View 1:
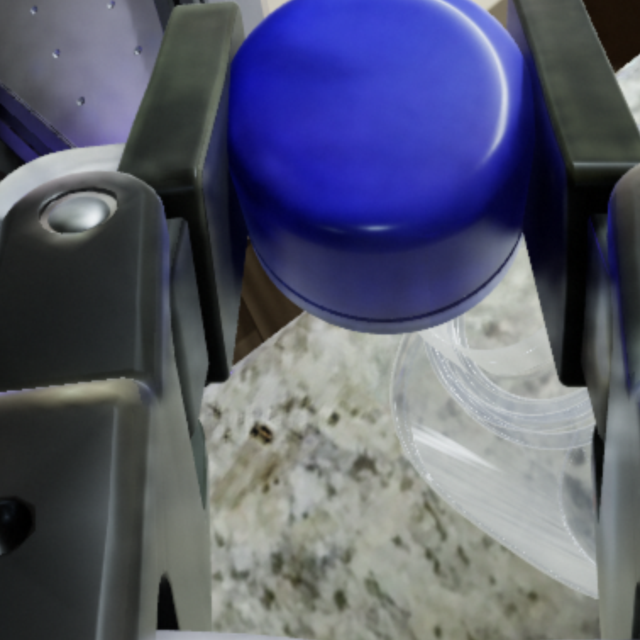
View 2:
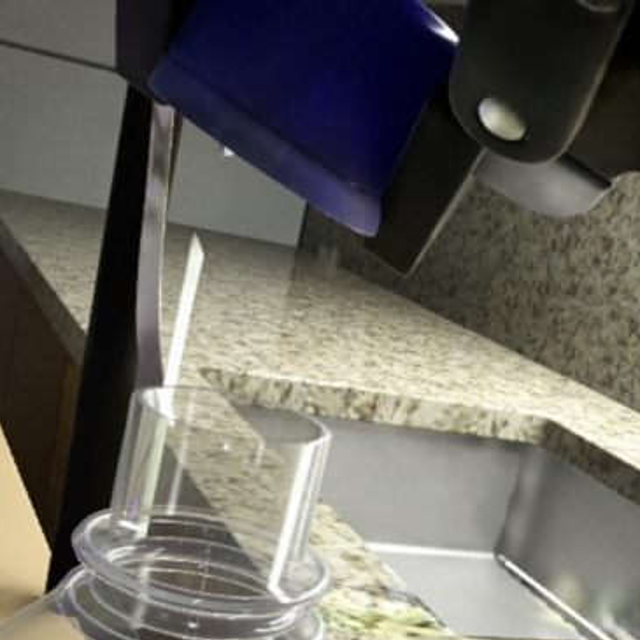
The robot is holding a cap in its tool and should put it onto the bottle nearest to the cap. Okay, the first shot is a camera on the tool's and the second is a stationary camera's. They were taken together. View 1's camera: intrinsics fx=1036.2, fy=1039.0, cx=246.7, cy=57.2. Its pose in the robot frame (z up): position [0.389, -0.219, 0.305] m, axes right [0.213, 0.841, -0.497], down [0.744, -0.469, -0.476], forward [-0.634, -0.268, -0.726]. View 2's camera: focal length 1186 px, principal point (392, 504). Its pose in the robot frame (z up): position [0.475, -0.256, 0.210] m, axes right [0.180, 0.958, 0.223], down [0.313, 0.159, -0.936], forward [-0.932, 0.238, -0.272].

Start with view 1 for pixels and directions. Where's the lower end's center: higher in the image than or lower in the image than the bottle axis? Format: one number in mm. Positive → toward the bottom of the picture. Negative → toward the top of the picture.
2
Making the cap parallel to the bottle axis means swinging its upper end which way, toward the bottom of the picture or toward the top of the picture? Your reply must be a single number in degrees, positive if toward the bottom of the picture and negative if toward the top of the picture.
1
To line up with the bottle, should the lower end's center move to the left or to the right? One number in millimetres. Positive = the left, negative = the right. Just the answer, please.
-2
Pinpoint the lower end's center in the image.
(383, 200)
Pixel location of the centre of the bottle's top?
(486, 268)
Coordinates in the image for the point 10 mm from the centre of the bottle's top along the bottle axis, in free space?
(460, 242)
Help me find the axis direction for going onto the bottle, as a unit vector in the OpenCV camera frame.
[0.50, 0.48, 0.73]
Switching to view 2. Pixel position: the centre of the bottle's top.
(232, 413)
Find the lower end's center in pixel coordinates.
(263, 162)
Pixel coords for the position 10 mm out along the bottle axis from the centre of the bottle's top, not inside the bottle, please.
(248, 335)
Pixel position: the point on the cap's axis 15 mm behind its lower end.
(334, 47)
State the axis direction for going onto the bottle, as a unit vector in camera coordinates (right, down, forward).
[-0.22, 0.94, 0.27]
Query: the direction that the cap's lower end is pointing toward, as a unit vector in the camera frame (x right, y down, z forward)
[-0.56, 0.80, 0.24]
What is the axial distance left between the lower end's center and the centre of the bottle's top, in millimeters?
31 mm
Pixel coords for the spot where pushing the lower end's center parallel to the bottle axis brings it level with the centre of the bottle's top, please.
(215, 414)
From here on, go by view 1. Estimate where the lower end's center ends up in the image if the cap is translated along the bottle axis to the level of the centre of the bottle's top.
(476, 287)
